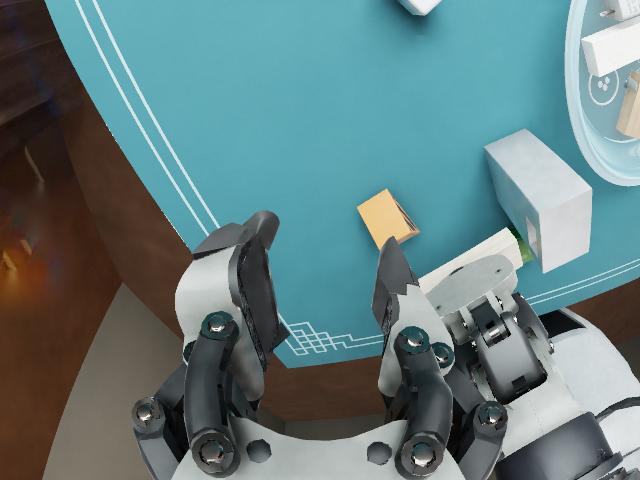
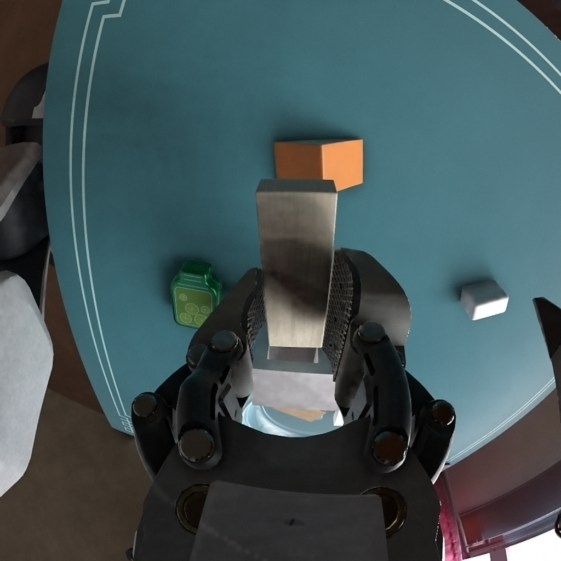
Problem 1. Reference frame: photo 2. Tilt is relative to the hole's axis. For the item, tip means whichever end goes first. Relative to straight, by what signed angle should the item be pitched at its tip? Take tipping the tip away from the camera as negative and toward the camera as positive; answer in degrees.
+6°
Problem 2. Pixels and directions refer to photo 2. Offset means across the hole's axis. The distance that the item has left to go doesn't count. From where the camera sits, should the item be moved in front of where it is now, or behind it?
behind
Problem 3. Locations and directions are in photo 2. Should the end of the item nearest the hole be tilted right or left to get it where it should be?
left
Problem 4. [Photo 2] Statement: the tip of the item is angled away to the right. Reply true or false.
true
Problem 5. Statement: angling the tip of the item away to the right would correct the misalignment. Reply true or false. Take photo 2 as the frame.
false
